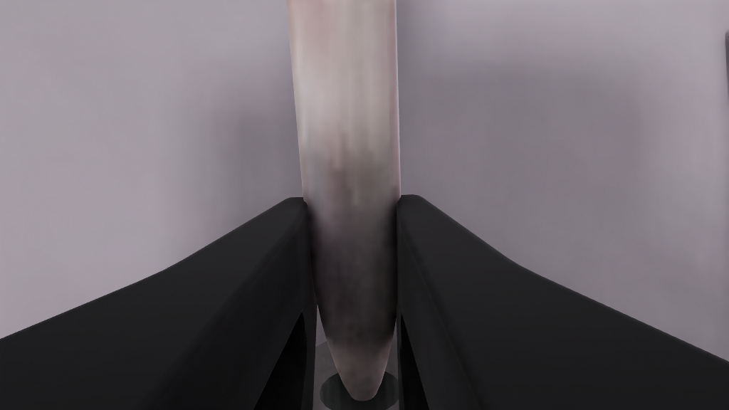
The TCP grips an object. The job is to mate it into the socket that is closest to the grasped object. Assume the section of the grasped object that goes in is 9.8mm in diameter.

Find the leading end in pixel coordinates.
[363, 392]
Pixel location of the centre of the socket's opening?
[360, 390]
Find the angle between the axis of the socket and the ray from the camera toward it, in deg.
56°
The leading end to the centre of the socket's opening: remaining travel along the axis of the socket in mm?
1 mm
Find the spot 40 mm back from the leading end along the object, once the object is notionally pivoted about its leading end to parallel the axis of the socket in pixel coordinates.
[344, 81]
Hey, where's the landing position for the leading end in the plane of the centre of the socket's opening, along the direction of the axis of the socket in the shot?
[363, 398]
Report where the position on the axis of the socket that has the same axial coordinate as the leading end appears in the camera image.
[360, 384]
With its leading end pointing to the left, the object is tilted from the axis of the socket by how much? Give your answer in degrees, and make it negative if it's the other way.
0
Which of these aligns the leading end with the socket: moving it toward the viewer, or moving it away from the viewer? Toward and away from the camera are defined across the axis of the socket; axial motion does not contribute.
away
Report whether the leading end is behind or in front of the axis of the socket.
in front
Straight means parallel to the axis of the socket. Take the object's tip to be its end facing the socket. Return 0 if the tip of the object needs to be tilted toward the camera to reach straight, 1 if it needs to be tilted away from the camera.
0
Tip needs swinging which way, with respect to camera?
Toward the camera.
